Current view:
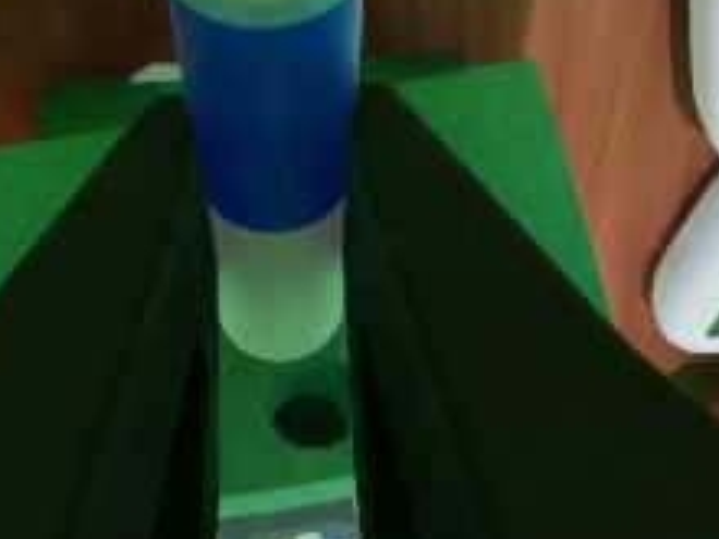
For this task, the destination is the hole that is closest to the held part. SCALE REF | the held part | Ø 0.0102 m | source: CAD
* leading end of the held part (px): (280, 306)
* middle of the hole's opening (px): (314, 400)
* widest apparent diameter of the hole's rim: 98 px
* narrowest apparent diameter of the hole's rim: 94 px
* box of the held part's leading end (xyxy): [218, 252, 342, 363]
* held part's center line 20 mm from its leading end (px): (275, 181)
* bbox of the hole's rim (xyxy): [265, 353, 363, 448]
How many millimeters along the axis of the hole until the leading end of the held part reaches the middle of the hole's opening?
Can't tell exactly when looking along the axis: probably 26 to 39 mm. A side view would settle it.
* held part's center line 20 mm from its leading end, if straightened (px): (279, 230)
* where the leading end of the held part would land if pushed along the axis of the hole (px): (281, 379)
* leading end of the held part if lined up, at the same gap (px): (326, 335)
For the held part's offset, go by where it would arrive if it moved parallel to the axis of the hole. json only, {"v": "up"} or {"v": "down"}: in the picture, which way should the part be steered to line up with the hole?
{"v": "down"}
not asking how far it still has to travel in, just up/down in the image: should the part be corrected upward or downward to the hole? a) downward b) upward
a
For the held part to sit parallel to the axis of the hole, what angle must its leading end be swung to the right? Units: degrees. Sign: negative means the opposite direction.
0
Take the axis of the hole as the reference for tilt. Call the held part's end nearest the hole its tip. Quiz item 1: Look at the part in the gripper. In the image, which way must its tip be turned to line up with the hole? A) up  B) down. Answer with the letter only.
A
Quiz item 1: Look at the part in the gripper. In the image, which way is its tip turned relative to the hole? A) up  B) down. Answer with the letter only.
B
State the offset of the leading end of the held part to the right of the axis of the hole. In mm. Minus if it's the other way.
-3.7
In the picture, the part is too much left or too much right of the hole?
Too much left
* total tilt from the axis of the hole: 10 degrees
